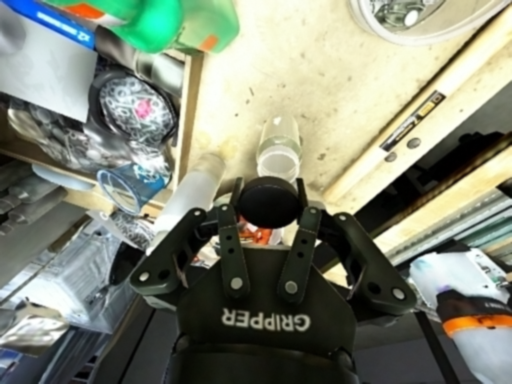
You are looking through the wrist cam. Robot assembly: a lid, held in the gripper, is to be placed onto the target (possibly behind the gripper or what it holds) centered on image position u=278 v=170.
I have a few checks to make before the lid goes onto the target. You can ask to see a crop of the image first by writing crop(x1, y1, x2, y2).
crop(240, 110, 370, 240)
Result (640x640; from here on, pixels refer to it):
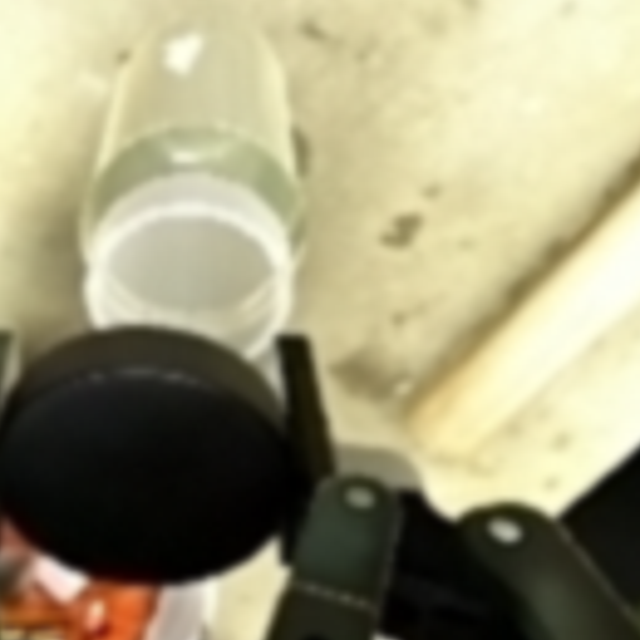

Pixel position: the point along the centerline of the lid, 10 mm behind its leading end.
[139, 484]

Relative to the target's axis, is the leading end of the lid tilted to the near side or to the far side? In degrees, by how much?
far side, 1°

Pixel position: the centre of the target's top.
[187, 295]

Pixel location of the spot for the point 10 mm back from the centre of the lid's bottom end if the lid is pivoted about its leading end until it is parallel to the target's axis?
[139, 484]

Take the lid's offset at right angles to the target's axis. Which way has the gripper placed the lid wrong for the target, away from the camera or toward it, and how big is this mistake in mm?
Away from the camera, 7 mm.

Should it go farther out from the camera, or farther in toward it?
Farther in toward the camera, 7 mm.

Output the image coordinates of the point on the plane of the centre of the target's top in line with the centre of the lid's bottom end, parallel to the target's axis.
[156, 324]

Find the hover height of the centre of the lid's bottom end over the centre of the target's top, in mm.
36 mm

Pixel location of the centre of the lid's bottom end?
[143, 444]
